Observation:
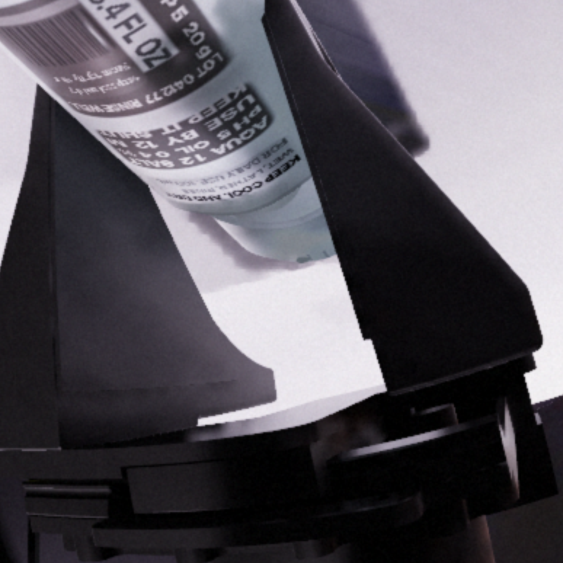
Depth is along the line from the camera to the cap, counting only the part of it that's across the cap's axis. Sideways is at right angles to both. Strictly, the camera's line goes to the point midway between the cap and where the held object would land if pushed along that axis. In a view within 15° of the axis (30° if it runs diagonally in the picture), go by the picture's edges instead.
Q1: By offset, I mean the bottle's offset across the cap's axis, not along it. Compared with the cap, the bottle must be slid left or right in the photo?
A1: Right
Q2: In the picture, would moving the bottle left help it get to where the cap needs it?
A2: No
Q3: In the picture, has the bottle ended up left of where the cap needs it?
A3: Yes
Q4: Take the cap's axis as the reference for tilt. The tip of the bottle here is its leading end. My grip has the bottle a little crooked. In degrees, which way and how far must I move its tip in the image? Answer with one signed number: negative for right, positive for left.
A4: 1.6°
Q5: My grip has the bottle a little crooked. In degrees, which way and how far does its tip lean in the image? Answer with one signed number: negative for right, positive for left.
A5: -1.6°
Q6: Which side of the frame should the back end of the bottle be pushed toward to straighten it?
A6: Right
